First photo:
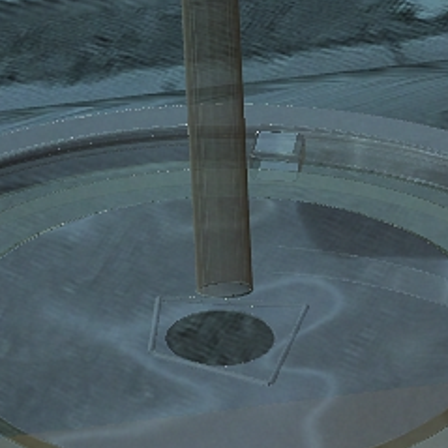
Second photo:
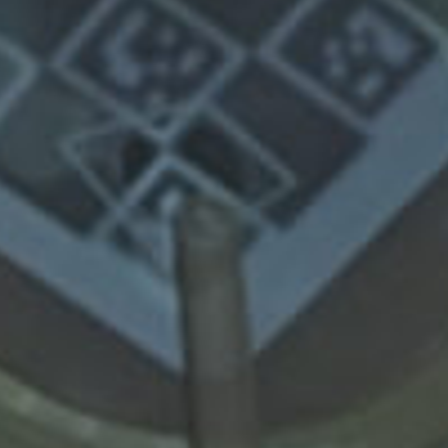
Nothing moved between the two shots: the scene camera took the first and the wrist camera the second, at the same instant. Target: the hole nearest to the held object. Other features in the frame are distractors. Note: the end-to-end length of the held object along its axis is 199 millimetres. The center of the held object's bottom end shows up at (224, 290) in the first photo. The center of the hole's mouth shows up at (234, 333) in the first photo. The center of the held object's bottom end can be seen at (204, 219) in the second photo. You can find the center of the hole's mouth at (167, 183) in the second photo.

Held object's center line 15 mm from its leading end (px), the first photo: (217, 150)
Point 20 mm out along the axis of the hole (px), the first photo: (228, 162)
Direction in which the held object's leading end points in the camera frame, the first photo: [0.05, 0.96, 0.28]
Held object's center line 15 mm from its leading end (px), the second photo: (214, 327)
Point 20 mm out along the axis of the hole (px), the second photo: (131, 299)
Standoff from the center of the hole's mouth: 2.8 mm
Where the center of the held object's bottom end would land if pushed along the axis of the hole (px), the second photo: (208, 204)
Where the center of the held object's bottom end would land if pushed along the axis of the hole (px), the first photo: (225, 314)
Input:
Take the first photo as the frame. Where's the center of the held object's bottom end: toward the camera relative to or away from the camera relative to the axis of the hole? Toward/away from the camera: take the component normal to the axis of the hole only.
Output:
Away
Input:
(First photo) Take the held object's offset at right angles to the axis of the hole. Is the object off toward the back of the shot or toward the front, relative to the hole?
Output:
Toward the back
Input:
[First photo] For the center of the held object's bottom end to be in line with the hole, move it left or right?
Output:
Right
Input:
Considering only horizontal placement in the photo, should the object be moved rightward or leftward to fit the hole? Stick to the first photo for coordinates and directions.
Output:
It should be moved rightward.
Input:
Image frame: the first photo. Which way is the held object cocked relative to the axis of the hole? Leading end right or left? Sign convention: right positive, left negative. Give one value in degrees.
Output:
+1
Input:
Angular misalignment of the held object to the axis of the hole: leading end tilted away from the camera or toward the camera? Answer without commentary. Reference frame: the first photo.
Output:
Toward
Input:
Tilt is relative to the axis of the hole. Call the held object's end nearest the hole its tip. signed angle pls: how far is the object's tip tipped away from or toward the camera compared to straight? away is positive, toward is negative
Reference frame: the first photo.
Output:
-14°
